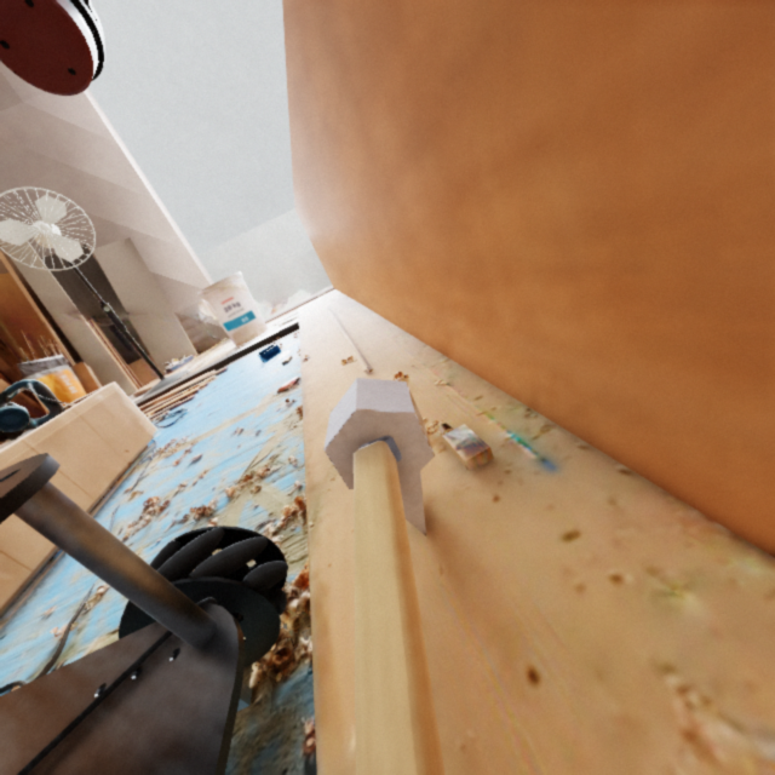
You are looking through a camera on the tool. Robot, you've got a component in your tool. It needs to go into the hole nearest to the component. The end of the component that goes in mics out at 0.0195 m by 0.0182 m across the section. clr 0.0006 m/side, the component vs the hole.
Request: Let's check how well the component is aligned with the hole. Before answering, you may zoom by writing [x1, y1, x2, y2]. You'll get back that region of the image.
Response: [290, 410, 450, 570]
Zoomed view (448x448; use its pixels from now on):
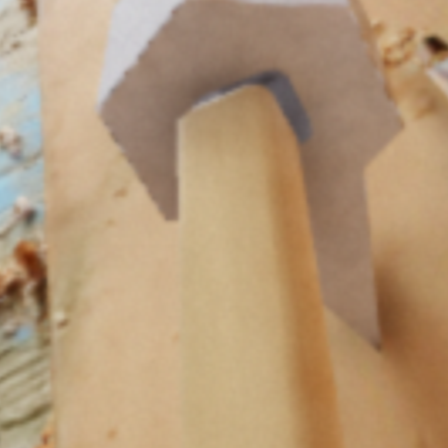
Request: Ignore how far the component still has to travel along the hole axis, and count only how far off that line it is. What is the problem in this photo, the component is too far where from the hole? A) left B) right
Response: A
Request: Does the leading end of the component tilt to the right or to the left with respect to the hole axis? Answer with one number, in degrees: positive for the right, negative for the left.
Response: -1.1
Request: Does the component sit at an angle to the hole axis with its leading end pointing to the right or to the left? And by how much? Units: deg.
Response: left, 1.1°
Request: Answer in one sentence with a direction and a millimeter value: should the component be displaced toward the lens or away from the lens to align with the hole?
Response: It should be displaced 2.4 mm away from the lens.
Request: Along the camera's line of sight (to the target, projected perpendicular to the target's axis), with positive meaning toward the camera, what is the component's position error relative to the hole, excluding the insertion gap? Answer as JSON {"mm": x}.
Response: {"mm": 2.4}
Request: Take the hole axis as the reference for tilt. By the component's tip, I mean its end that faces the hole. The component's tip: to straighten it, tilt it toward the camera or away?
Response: Away, by 2.9°.
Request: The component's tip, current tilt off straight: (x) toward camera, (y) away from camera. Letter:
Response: x
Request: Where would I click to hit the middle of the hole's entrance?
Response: (253, 120)
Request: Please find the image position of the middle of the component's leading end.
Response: (237, 123)
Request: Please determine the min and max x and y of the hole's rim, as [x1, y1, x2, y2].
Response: [185, 63, 318, 173]
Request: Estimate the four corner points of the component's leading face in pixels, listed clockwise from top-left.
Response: (176, 110), (261, 75), (295, 136), (214, 169)
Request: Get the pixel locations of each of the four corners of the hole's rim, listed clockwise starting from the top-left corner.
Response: (185, 103), (281, 63), (318, 137), (226, 173)
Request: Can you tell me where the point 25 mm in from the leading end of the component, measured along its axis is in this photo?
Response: (245, 219)
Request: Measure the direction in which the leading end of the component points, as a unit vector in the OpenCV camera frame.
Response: [-0.09, -0.47, 0.88]
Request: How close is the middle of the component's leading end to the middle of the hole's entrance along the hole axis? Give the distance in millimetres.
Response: 3.8 mm
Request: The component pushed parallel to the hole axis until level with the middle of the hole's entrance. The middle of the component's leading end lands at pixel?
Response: (236, 111)
